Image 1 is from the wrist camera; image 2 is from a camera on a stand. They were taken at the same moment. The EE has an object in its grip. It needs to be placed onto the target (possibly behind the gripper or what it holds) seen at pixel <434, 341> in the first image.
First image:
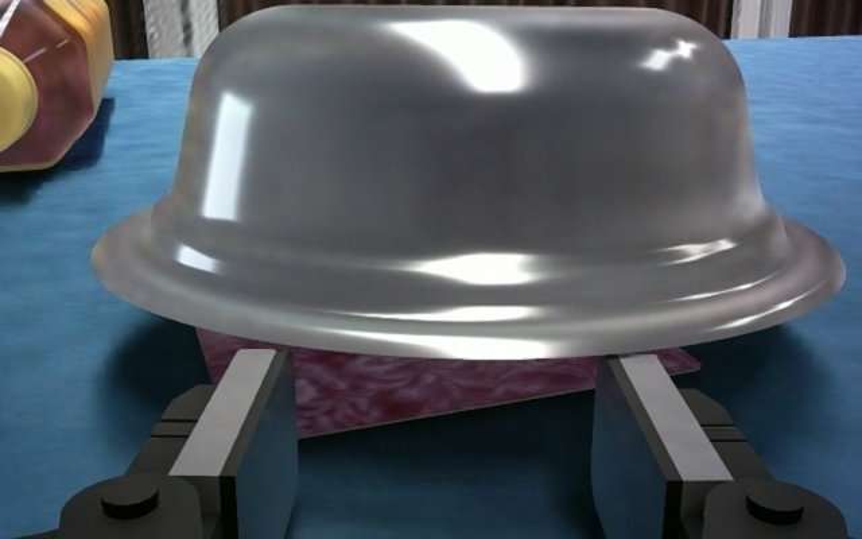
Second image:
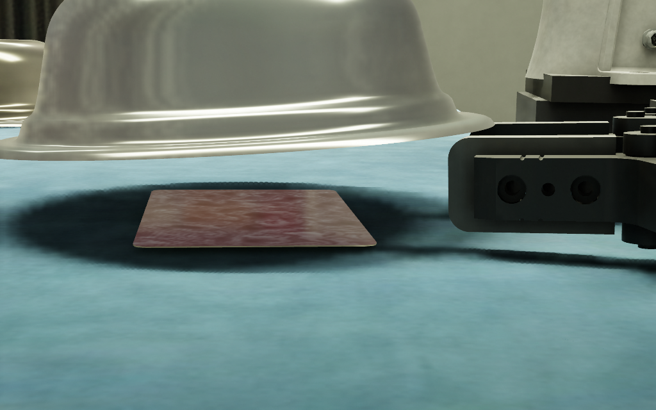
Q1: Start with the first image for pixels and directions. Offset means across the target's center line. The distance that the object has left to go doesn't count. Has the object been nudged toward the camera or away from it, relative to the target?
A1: Away from it
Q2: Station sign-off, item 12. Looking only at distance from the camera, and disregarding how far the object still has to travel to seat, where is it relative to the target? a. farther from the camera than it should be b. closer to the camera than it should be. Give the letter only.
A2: a
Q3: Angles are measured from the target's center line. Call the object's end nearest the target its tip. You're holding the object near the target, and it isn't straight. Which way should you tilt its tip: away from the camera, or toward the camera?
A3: away
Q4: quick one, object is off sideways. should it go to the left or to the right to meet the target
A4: to the left
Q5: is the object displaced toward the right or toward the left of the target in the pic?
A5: toward the right
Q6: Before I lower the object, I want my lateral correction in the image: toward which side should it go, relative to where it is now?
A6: The left.
